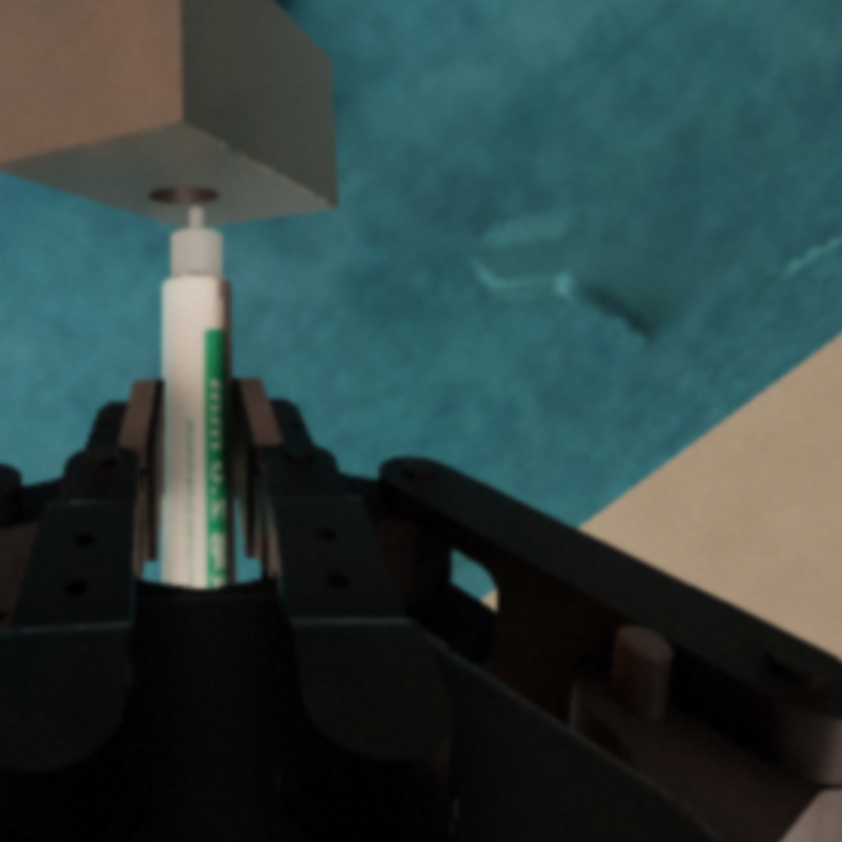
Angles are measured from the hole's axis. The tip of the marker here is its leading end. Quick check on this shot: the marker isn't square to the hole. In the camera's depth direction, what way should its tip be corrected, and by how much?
Toward the camera, 5°
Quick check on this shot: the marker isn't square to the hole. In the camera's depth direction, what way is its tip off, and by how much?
Away from the camera, 5°
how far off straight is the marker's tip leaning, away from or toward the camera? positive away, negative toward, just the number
+5°
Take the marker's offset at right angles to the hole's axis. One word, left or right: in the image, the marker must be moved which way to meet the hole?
left
